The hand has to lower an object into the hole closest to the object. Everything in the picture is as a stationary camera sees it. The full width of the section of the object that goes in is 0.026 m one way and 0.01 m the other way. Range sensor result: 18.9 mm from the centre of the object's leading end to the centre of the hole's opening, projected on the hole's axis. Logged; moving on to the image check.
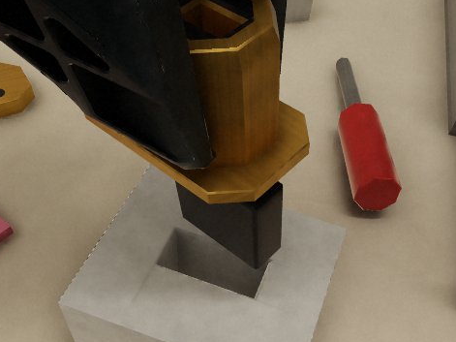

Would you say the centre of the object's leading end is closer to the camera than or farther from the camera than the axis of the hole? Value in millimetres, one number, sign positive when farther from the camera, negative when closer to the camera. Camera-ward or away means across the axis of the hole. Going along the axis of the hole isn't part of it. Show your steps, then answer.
Leading end at (231, 232), hole at (214, 262)
Gap along the axis ≈ 18.9 mm
Pushed straight in, it lands at (226, 273)
Its miss has a component of 10.4 px closer to the camera
Scale that way ≈ 2.92 px/mm
Offset = 10.4 / 2.92 = 3.6 mm
Final answer: -3.6
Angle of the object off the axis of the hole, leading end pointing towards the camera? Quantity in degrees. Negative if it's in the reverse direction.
-1
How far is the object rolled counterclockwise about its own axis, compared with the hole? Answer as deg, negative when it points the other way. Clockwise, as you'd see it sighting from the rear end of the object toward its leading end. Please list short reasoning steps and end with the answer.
Across its leading end, its midline runs from (217, 244) to (244, 220)
Matched to the hole, that would run from (223, 247) to (237, 217)
So it's rolled about 22° clockwise
Final answer: -22
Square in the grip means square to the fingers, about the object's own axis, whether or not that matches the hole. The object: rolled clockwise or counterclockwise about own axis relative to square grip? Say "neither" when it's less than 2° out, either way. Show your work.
Across its leading end, its midline runs from (217, 244) to (244, 220)
Square in the fingers, that would run from (221, 246) to (240, 218)
So it's rolled about 14° clockwise
Final answer: clockwise
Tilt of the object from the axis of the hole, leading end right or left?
right
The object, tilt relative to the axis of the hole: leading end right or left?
right
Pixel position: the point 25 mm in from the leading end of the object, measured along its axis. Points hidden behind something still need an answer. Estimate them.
(223, 159)
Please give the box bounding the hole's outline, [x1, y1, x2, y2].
[155, 227, 271, 299]
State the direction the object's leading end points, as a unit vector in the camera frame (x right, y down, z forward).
[0.02, 0.54, 0.84]
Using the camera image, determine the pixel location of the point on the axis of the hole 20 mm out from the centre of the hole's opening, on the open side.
(216, 217)
